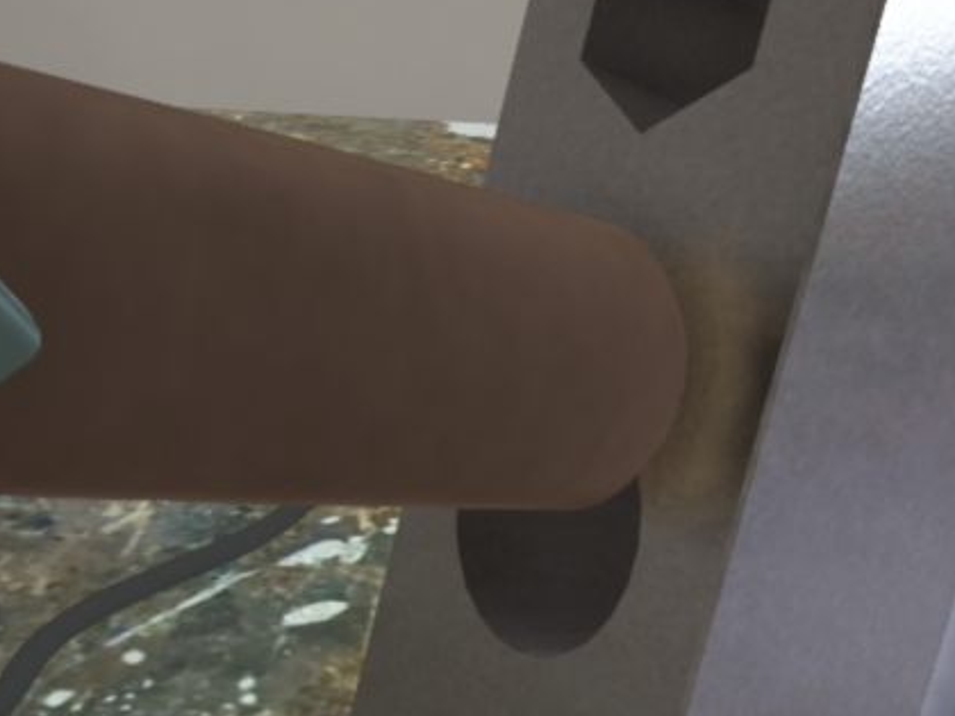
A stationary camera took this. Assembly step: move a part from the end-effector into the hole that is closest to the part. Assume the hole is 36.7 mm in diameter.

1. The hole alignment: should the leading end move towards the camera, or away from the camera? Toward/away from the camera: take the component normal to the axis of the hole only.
away

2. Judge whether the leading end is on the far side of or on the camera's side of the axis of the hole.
camera's side

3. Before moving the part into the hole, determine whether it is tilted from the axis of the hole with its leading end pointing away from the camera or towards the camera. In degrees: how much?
1° away

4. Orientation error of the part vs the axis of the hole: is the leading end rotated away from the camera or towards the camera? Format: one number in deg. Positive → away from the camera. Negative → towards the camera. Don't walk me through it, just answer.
1

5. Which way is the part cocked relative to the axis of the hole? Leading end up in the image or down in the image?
up

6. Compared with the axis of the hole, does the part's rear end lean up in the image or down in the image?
down

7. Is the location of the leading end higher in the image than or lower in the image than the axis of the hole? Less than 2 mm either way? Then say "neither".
higher

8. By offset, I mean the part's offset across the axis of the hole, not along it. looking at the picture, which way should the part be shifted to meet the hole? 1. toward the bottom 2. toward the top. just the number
1
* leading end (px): (594, 367)
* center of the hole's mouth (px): (540, 514)
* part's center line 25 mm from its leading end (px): (427, 343)
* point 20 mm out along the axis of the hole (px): (416, 507)
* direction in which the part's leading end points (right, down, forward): [0.73, 0.10, 0.68]
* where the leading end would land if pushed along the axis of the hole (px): (622, 372)
